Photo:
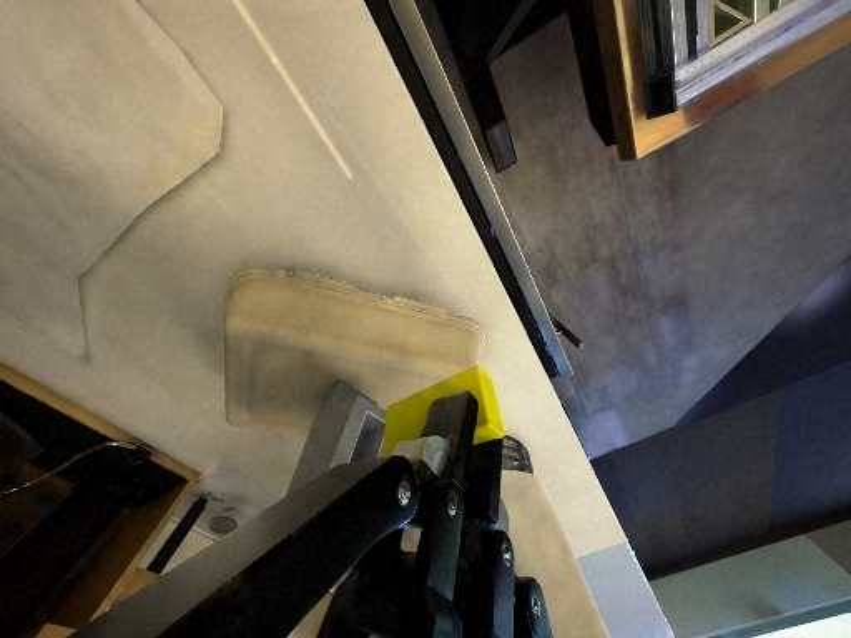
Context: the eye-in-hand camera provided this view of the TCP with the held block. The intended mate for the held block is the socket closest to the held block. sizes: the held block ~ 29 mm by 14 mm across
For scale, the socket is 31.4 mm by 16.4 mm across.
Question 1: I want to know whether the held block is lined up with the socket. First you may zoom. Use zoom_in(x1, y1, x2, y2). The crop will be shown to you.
zoom_in(240, 290, 510, 560)
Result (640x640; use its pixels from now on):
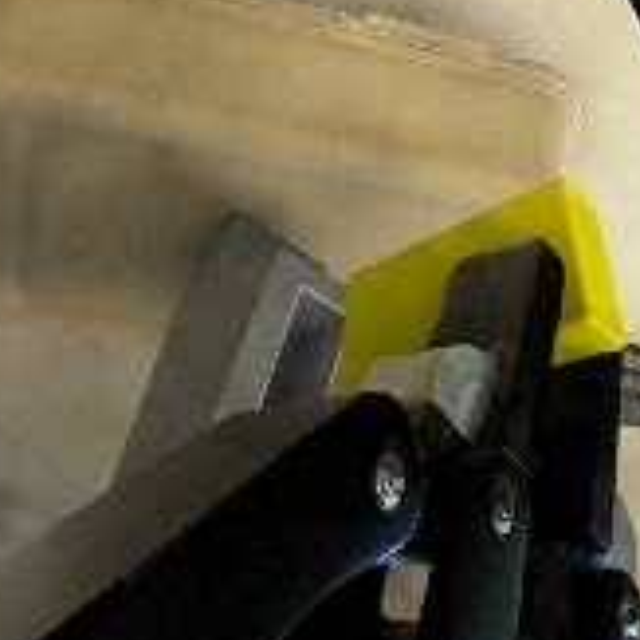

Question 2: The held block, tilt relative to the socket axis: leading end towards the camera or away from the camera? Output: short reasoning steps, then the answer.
Leading end at (362, 346)
50 mm back along its center line: (555, 271)
If it were straight, that would be at (541, 288)
The difference has a component of 21.5 px away from the camera
At about 2.96 px/mm, that's 21.5 / 2.96 = 7.3 mm
Its tail end leans asin(7.3 / 50) = 8° that way, so its leading end points towards the camera
Answer: towards

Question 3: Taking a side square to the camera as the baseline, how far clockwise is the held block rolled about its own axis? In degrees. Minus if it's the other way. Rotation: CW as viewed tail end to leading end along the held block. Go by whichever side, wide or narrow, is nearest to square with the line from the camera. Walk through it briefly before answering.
Across its leading end, its midline runs from (357, 418) to (366, 285)
Square to the camera, that would run from (382, 416) to (343, 281)
So it's rolled about 31° clockwise
Answer: 31

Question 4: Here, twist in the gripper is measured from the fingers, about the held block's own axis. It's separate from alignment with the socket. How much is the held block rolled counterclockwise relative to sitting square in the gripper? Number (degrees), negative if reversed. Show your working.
Across its leading end, its midline runs from (357, 418) to (366, 285)
Square in the fingers, that would run from (343, 408) to (379, 294)
So it's rolled about 17° counterclockwise
Answer: 17

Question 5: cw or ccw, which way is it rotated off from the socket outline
ccw

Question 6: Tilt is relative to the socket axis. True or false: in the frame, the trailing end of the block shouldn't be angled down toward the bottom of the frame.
False

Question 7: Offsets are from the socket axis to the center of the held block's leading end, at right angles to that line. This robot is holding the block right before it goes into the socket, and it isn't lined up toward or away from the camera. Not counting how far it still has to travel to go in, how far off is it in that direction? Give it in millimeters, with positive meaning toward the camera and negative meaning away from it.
+4.1 mm

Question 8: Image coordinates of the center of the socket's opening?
(307, 362)

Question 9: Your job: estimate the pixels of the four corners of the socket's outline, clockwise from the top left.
(301, 289), (348, 317), (313, 444), (257, 417)

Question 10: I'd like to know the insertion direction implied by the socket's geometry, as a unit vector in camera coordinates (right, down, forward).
[-0.71, 0.45, 0.55]

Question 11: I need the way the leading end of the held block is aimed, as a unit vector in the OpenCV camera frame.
[-0.78, 0.47, 0.42]

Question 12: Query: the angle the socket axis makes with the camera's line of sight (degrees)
36

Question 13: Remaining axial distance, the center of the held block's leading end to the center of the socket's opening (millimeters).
26.5 mm

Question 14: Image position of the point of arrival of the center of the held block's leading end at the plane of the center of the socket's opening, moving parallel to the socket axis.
(293, 368)

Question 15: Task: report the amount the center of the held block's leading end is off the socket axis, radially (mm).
4.2
